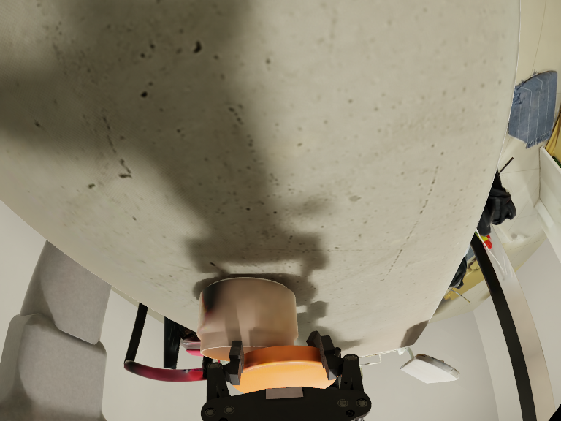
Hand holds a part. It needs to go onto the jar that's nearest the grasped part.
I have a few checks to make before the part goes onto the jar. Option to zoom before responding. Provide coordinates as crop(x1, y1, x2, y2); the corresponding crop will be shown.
crop(120, 131, 410, 421)
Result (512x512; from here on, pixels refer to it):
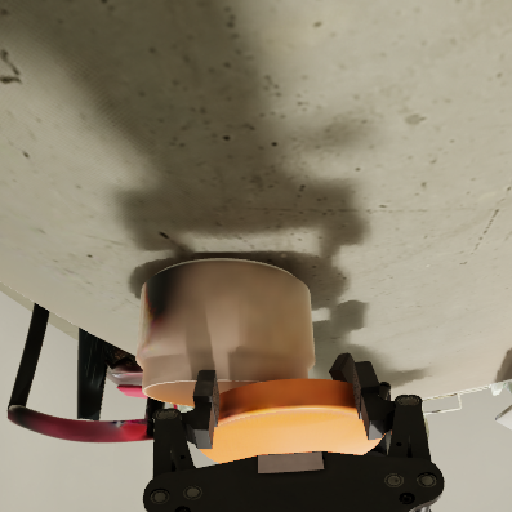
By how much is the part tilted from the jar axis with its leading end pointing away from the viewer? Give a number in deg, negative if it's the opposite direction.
+16
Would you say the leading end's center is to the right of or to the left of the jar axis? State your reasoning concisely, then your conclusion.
Leading end at [289, 420], jar at [225, 396]
Gap along the axis ≈ 13.7 mm
Pushed straight on, it lands at [288, 394]
Its miss has a component of 62.9 px to the right
Scale that way ≈ 2.03 px/mm
Offset = 62.9 / 2.03 = 31.0 mm
Answer: right
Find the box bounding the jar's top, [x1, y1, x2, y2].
[141, 379, 309, 408]
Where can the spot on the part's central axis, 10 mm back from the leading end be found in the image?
[291, 439]
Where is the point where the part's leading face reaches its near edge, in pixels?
[294, 378]
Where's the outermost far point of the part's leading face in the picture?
[286, 451]
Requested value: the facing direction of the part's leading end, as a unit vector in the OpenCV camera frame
[-0.06, -0.55, 0.83]
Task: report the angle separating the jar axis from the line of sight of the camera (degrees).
80 degrees
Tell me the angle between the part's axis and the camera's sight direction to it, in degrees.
67 degrees
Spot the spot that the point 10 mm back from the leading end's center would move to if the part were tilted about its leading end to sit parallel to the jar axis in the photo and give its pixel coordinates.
[290, 440]
